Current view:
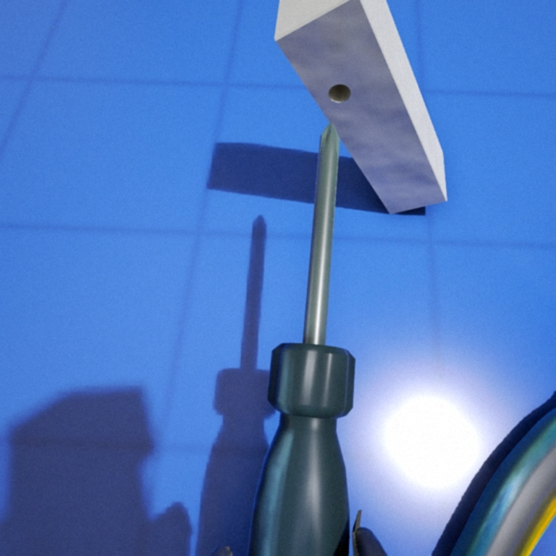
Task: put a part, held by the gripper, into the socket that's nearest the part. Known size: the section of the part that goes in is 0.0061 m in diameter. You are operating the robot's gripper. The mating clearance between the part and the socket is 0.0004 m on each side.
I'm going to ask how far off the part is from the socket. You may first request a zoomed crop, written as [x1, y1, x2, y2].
[270, 50, 410, 190]
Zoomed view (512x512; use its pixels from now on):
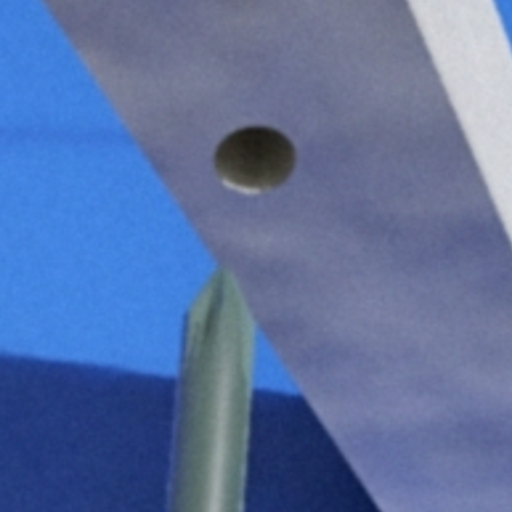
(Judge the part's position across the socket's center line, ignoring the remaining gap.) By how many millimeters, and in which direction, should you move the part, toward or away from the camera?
3 mm toward the camera
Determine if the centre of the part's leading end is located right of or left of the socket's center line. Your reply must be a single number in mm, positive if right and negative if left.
-2
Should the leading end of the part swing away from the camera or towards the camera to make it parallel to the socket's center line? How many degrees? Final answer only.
away, 8°
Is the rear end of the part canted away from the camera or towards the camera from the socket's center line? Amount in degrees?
away, 8°
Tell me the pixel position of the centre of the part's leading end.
x=222, y=271
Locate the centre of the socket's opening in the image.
x=254, y=160
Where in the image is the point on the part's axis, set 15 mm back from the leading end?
x=211, y=428
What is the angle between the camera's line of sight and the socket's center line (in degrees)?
42°
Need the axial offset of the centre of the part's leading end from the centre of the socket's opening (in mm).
10 mm
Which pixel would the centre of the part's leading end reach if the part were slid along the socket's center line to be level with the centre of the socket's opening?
x=227, y=186
